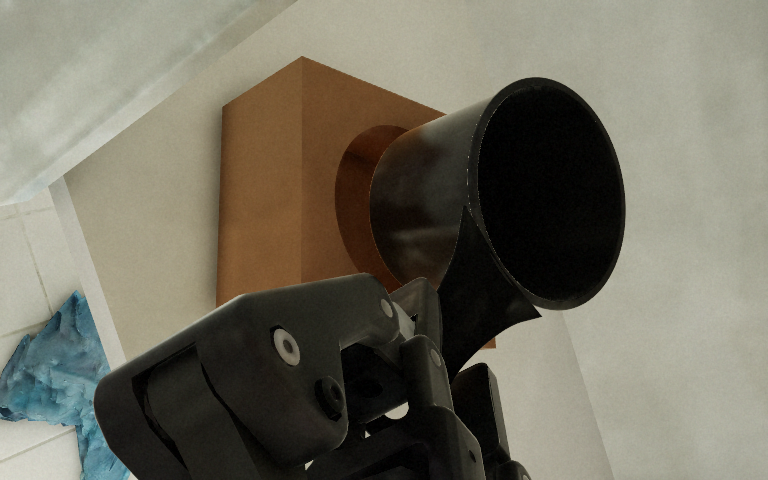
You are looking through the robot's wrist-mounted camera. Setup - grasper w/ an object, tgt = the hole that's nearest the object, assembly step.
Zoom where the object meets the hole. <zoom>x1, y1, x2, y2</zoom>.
<zoom>220, 40, 620, 440</zoom>
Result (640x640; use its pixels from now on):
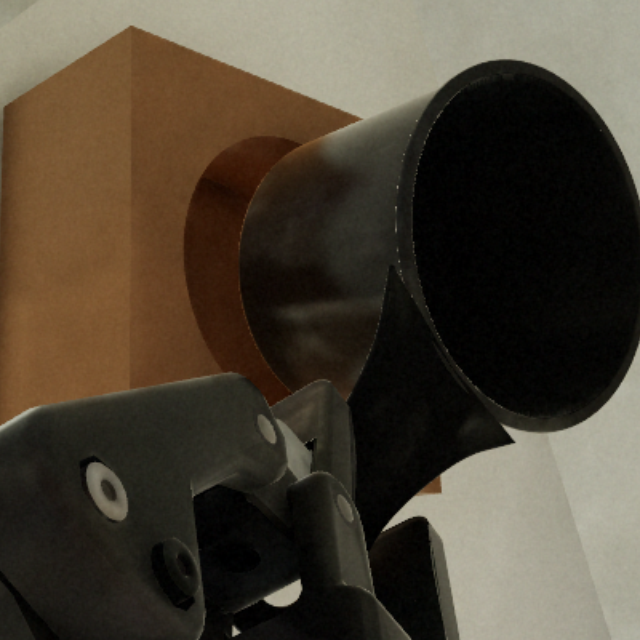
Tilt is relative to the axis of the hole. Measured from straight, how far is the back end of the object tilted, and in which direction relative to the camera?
9°, toward the camera
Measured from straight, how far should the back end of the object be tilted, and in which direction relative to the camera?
9°, away from the camera
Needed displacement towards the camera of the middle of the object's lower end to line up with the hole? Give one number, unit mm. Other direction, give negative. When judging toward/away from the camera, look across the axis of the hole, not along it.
+9.7
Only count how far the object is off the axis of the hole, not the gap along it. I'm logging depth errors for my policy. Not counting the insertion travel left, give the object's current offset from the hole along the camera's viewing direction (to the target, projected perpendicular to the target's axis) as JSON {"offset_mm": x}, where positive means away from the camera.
{"offset_mm": 9.7}
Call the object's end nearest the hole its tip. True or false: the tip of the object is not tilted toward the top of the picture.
False
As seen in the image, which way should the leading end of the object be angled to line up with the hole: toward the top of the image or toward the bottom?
bottom
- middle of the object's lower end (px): [347, 279]
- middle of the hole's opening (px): [298, 278]
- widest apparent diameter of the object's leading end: 275 px
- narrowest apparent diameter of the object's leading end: 206 px
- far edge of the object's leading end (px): [439, 252]
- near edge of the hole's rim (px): [192, 309]
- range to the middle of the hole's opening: 26.9 cm
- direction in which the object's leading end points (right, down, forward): [-0.59, 0.09, 0.80]
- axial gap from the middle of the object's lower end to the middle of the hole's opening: 7.1 mm
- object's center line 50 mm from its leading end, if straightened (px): [516, 230]
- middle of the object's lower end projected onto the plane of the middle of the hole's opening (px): [326, 285]
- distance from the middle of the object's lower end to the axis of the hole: 10.4 mm
